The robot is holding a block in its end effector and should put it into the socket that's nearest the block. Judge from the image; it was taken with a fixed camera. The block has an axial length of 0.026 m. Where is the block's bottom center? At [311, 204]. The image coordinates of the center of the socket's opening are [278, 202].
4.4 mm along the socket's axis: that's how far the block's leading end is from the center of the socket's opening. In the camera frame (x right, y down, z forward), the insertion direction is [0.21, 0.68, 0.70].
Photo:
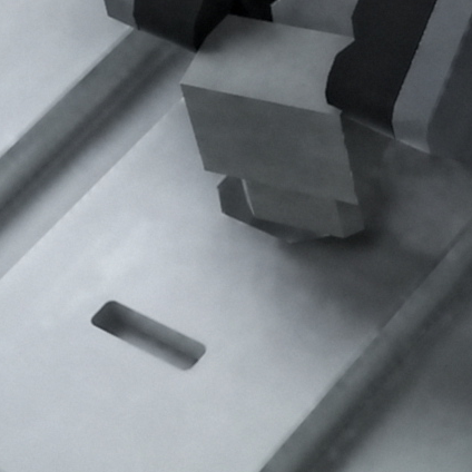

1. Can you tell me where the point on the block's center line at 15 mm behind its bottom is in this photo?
[293, 126]

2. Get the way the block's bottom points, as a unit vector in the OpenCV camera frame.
[0.23, 0.63, 0.74]

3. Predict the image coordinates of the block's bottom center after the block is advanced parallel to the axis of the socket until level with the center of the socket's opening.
[315, 227]

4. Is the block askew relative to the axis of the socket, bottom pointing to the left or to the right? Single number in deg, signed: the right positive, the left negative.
1

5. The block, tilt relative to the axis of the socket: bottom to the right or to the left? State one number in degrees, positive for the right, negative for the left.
1

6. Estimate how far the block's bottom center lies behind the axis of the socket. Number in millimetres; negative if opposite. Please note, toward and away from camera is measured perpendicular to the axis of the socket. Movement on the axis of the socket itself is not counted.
-5.9

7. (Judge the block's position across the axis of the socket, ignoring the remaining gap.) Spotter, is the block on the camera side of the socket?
Yes

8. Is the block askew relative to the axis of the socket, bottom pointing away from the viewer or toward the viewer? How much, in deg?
Away, 3 deg

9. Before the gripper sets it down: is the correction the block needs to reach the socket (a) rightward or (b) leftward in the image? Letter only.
b

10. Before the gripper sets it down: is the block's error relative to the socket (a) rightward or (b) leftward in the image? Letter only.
a
